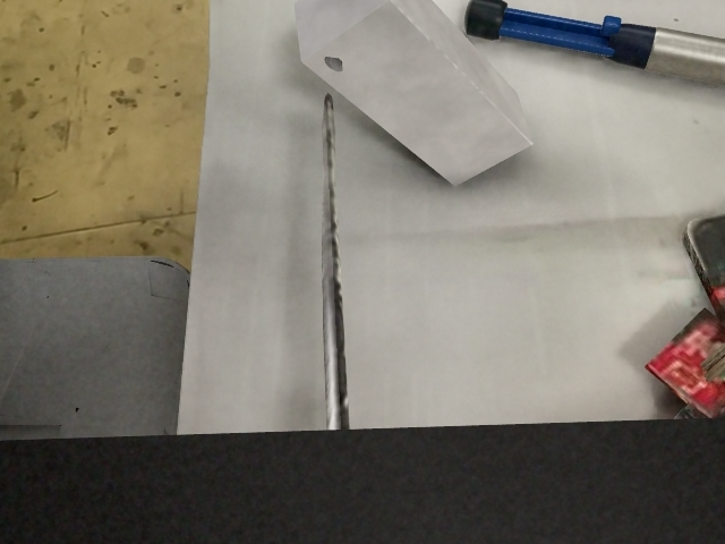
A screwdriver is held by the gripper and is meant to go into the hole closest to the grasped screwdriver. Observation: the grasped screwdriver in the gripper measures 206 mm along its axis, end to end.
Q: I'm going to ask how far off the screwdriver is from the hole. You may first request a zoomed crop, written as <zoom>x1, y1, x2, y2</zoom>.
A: <zoom>260, 10, 410, 160</zoom>
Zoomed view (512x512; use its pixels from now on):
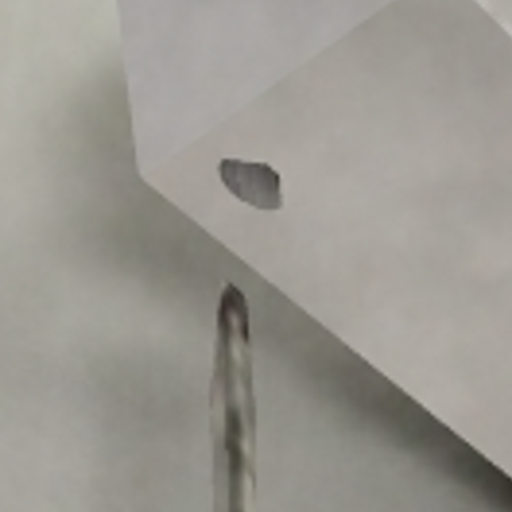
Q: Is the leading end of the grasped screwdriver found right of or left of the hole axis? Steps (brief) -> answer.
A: Leading end at (232, 288), hole at (254, 182)
Gap along the axis ≈ 9.5 mm
Pushed straight in, it lands at (220, 210)
Its miss has a component of 37.2 px left
Scale that way ≈ 11.31 px/mm
Offset = 37.2 / 11.31 = 3.3 mm
Final answer: left
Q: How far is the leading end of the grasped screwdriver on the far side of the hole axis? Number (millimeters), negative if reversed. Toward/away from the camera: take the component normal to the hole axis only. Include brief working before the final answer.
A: Leading end at (232, 288), hole at (254, 182)
Gap along the axis ≈ 9.5 mm
Pushed straight in, it lands at (220, 210)
Its miss has a component of 22.0 px away from the camera
Scale that way ≈ 8.36 px/mm
Offset = 22.0 / 8.36 = 2.6 mm
Final answer: 2.6
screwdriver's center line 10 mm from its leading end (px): (233, 372)
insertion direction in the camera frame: [-0.13, -0.85, 0.51]
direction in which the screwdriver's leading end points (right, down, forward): [-0.04, -0.84, 0.54]
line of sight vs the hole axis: 44 degrees
